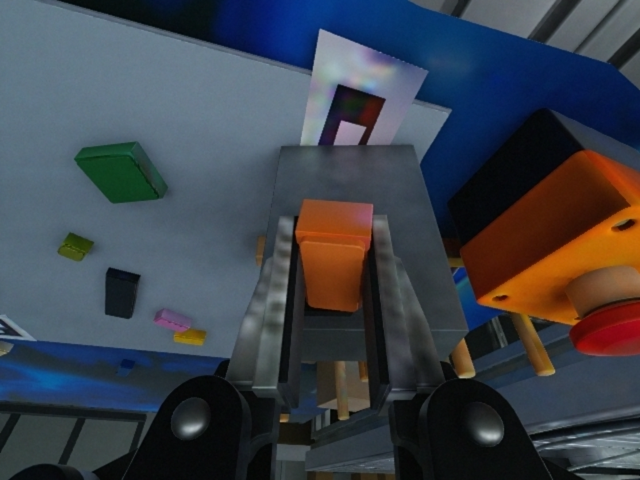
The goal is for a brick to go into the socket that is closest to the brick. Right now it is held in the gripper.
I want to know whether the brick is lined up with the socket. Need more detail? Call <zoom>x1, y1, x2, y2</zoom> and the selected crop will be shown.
<zoom>200, 210, 420, 430</zoom>
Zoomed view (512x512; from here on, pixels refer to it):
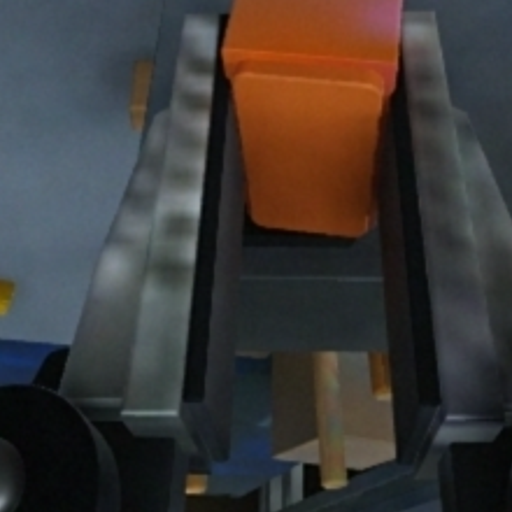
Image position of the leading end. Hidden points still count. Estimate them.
[314, 194]
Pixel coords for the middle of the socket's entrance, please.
[275, 184]
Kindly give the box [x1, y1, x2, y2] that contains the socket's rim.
[200, 137, 348, 235]
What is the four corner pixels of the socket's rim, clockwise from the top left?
[209, 137], [343, 137], [348, 235], [200, 235]
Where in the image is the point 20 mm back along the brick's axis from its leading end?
[313, 100]
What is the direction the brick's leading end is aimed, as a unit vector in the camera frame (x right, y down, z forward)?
[0.04, 0.63, 0.78]
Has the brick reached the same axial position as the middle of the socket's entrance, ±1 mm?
No
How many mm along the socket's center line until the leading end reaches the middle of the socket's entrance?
13.7 mm
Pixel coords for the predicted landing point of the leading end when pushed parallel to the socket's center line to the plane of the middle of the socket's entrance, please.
[312, 244]
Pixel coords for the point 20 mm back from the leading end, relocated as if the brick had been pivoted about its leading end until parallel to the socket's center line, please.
[316, 98]
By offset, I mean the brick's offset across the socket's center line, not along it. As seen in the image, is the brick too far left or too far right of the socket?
Too far right
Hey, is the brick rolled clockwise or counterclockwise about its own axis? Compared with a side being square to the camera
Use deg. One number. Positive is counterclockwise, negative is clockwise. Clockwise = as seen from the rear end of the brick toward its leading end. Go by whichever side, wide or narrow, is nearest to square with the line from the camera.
-7
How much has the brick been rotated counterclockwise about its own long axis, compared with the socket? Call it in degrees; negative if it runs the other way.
-7
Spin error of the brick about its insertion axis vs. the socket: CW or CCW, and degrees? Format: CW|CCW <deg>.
CW 7
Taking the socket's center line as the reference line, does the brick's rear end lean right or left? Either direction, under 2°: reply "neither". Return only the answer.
neither
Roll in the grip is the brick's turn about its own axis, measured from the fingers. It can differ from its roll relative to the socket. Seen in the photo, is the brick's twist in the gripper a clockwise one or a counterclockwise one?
It's a clockwise twist.
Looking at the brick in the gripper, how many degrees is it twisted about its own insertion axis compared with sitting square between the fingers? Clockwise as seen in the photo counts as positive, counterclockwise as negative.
7°
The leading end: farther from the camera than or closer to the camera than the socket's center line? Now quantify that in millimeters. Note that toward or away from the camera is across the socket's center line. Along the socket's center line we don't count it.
9.7 mm closer
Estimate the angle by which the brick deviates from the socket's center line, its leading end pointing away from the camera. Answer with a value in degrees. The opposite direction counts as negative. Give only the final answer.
1
